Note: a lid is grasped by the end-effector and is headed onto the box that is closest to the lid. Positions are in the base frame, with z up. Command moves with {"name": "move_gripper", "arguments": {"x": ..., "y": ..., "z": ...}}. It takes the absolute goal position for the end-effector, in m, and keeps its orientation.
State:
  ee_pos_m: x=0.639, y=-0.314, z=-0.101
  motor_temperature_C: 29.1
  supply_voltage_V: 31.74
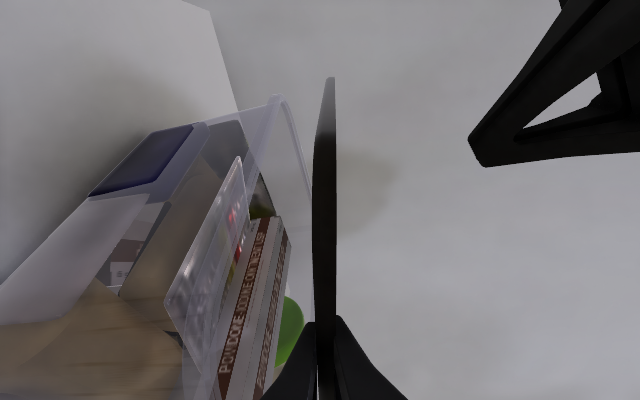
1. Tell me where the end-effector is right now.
x=0.639, y=-0.314, z=-0.101

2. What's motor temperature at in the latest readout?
29.1 C

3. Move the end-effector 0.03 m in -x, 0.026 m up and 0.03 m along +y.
{"name": "move_gripper", "arguments": {"x": 0.609, "y": -0.284, "z": -0.075}}
